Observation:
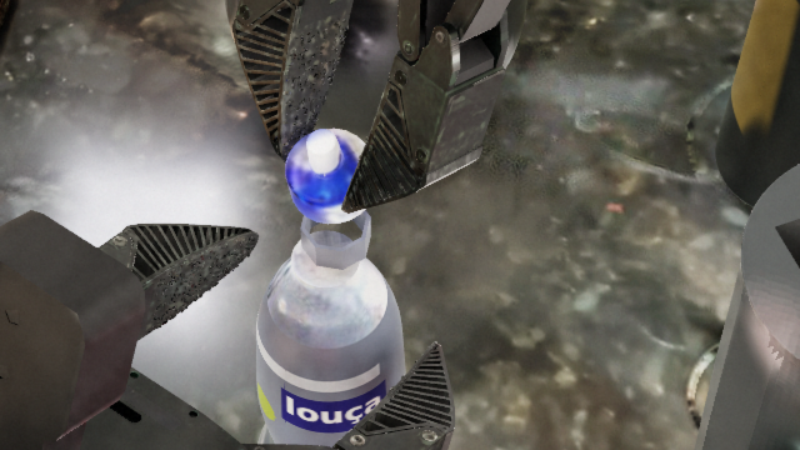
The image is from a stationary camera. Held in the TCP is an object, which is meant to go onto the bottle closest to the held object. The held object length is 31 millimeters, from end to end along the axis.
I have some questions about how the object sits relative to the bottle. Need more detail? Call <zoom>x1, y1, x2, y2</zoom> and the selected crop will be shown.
<zoom>240, 130, 430, 320</zoom>
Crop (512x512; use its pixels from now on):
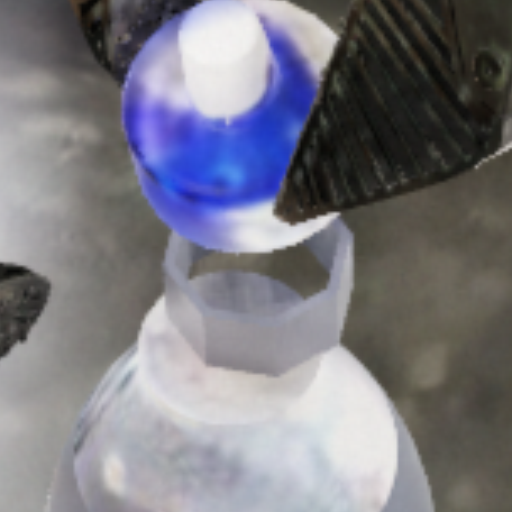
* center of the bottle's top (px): [257, 249]
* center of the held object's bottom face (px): [253, 152]
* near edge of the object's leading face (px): [259, 255]
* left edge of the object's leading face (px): [137, 163]
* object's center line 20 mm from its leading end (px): [231, 74]
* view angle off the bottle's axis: 34°
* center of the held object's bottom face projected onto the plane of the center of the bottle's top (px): [256, 218]
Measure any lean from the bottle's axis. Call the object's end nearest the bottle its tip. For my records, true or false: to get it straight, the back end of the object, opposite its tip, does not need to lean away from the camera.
False
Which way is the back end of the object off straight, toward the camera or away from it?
Toward the camera, by 6°.
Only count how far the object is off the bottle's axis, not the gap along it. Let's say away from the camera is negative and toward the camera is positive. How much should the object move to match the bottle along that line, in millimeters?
+5.0 mm
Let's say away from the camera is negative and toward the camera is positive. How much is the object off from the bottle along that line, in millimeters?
-5.0 mm
